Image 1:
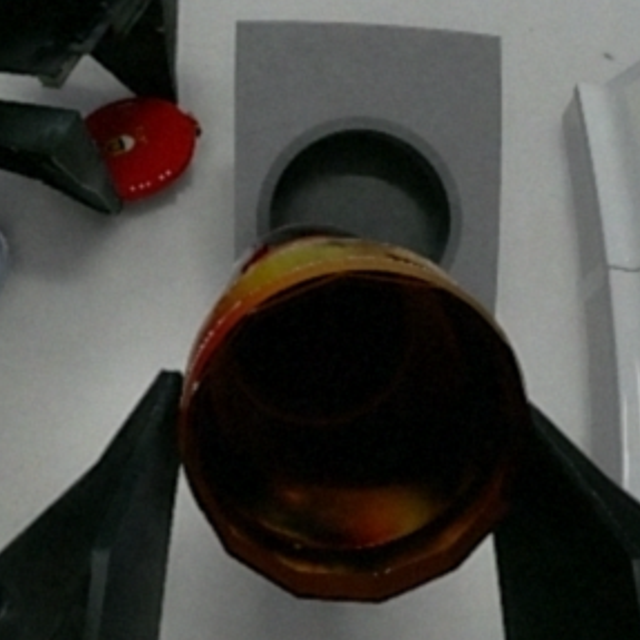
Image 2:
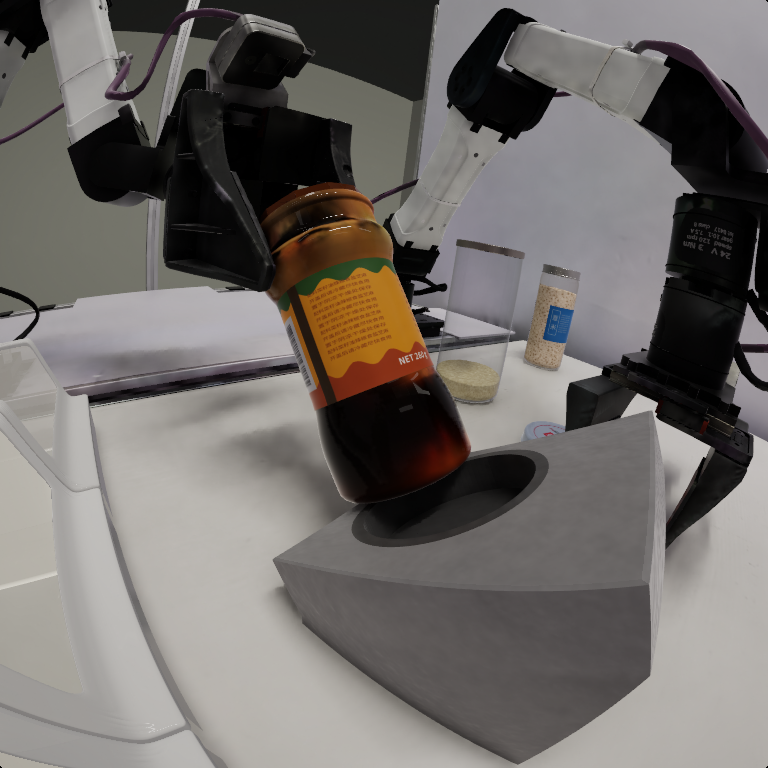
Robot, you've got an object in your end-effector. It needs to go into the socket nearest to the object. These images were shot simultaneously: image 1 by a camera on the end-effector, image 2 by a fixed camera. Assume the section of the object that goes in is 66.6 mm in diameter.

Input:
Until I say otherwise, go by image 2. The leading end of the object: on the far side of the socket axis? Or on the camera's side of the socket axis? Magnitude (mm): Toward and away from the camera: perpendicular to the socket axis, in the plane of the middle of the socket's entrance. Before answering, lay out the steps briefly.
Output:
Leading end at (408, 476), socket at (448, 491)
Gap along the axis ≈ 1.8 mm
Pushed straight in, it lands at (409, 479)
Its miss has a component of 24.2 px away from the camera
Scale that way ≈ 0.66 px/mm
Offset = 24.2 / 0.66 = 36.7 mm
Answer: 36.7 mm to the far side
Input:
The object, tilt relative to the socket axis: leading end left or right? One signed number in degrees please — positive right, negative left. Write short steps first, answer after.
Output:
Leading end at (408, 476)
50 mm back along its center line: (370, 378)
If it were straight, that would be at (371, 378)
The difference has a component of 0.9 px left
At about 2.14 px/mm, that's 0.9 / 2.14 = 0.4 mm
Its tail end leans asin(0.4 / 50) = 0° that way
Answer: 0
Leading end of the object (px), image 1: (310, 309)
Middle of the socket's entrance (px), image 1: (361, 220)
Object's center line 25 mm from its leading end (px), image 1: (315, 322)
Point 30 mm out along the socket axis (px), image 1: (375, 221)
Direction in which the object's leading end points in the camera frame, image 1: [-0.05, -0.27, 0.96]
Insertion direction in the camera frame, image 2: [0.35, 0.94, 0.00]
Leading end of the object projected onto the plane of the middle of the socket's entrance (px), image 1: (310, 309)
